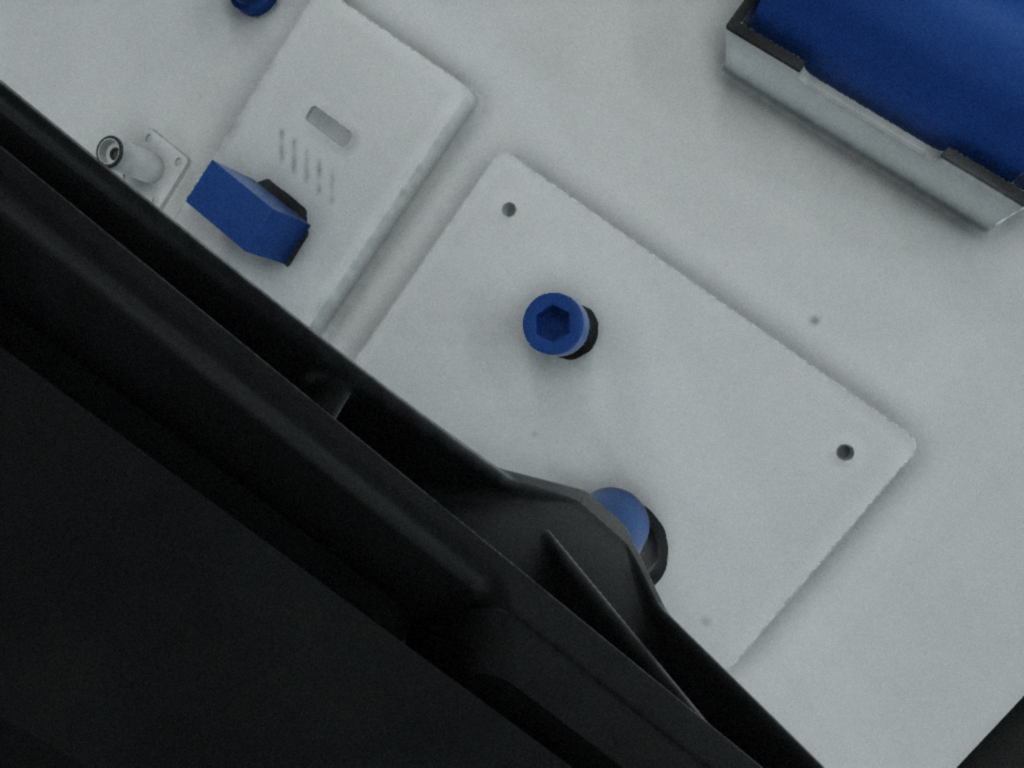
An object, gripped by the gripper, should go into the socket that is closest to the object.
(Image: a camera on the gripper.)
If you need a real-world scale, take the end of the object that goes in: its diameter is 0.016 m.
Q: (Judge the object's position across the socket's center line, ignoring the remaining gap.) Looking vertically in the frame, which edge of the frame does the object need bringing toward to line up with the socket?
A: The bottom edge

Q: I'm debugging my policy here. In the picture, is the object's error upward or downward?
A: Upward

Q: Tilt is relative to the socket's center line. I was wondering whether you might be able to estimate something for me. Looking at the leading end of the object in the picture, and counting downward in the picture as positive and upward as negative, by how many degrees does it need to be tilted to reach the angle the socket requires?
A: +7°

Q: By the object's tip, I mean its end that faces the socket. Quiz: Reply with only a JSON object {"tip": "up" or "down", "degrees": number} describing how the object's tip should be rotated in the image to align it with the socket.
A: {"tip": "down", "degrees": 7}

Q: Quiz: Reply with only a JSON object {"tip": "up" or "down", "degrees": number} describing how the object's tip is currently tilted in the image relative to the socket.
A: {"tip": "up", "degrees": 7}

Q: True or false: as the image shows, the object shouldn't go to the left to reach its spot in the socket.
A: True

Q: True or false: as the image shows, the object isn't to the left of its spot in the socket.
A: False
